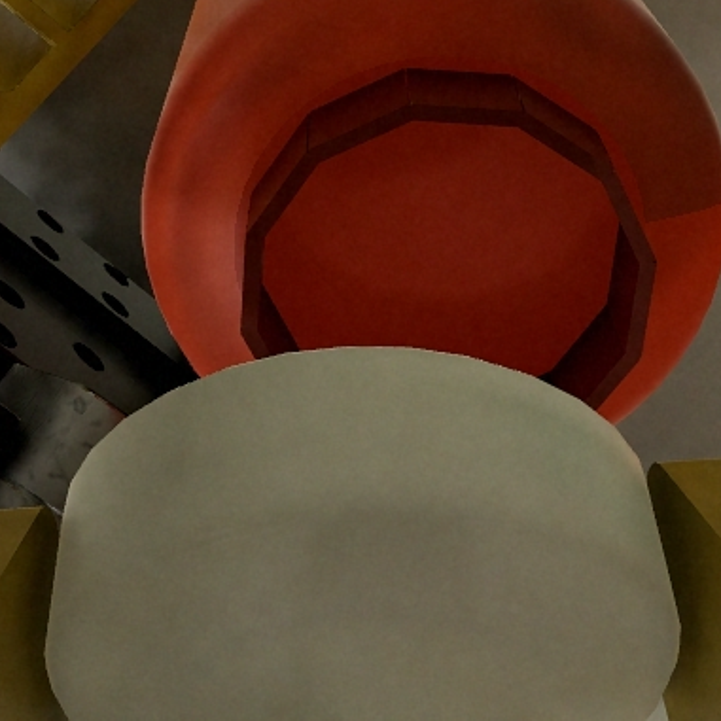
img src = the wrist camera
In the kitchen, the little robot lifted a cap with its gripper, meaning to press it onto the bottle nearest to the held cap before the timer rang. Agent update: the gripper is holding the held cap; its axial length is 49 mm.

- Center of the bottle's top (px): [445, 296]
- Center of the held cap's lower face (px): [356, 521]
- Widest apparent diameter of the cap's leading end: 581 px
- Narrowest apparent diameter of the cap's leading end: 331 px
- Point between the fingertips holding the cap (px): [355, 548]
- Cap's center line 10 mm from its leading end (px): [362, 657]
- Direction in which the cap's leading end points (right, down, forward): [-0.02, -0.66, 0.75]
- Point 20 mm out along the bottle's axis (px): [466, 431]
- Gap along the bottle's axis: 22 mm
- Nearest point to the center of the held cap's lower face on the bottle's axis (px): [468, 446]
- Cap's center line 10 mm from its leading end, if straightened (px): [358, 619]
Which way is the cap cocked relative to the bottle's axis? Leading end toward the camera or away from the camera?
Toward
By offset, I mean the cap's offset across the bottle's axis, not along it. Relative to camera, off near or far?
Far
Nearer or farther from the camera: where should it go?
nearer
